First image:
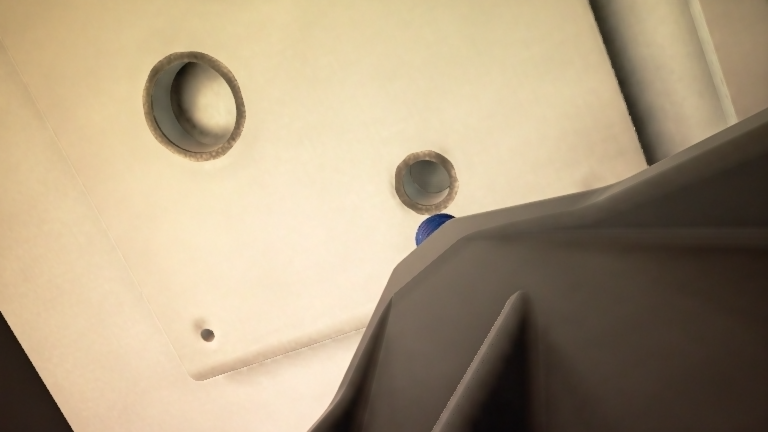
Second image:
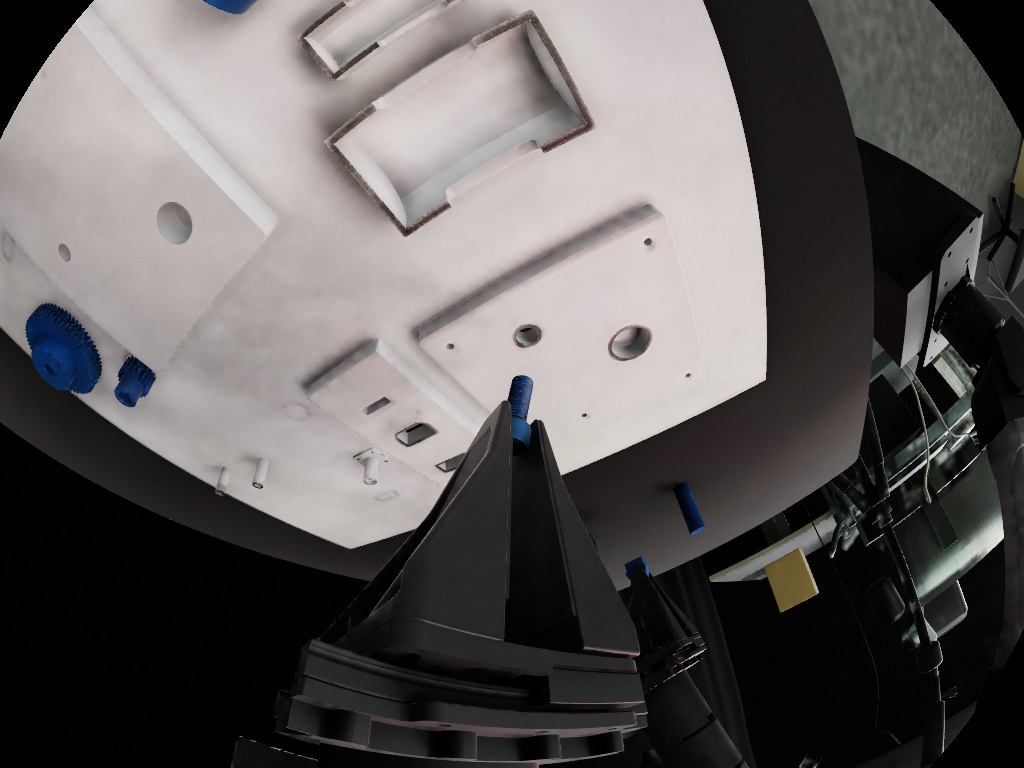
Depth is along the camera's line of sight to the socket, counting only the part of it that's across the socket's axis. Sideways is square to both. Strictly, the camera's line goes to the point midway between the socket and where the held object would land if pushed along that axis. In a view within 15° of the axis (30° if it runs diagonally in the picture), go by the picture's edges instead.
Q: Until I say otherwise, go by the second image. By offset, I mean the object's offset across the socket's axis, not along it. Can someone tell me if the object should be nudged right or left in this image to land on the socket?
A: It should be nudged right.
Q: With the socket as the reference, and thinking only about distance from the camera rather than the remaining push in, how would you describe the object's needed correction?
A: Further from the camera
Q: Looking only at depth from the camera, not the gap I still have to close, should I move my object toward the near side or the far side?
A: Toward the far side.
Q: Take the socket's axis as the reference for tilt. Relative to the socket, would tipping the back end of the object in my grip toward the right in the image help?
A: Yes
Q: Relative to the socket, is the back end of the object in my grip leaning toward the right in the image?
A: No
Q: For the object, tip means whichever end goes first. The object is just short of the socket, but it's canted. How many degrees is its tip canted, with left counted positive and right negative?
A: -19°
